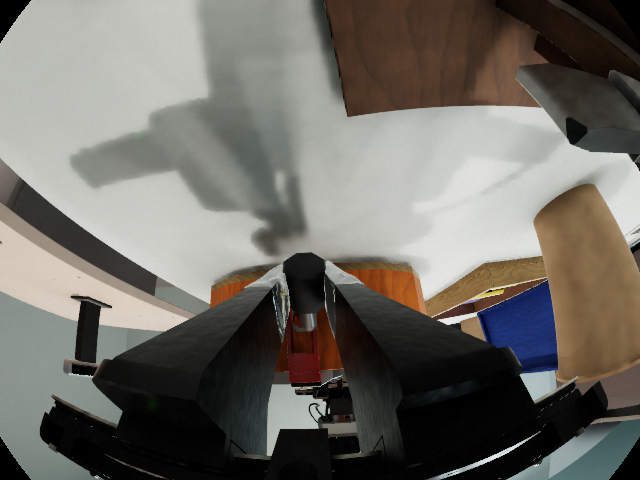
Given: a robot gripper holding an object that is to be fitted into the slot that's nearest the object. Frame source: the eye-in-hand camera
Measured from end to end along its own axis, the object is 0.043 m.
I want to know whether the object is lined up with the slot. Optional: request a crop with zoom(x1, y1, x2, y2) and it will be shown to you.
zoom(260, 270, 360, 370)
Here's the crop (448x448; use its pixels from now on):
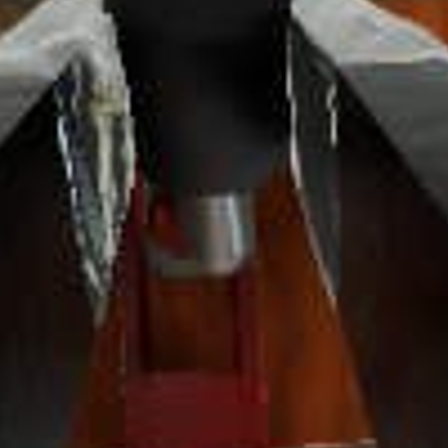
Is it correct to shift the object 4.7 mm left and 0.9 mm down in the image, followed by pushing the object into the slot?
Not yet. Tilt the object's tail end 5 deg left and 28 deg down in the image, pivoting on its leading end. Then make that move, and slide it straight in.
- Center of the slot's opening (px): [186, 269]
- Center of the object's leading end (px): [221, 257]
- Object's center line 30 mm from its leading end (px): [205, 76]
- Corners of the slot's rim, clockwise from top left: [139, 171], [224, 164], [236, 370], [148, 375]
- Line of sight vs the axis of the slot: 13 deg
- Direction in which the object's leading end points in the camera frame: [0.02, 0.81, 0.59]
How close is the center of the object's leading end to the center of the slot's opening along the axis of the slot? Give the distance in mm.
Can't tell exactly from nearly end-on: about 0 to 12 mm. A look from the side would settle it.
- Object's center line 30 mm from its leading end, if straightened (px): [166, 215]
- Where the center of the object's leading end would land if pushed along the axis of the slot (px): [226, 261]
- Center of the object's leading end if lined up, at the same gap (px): [180, 265]
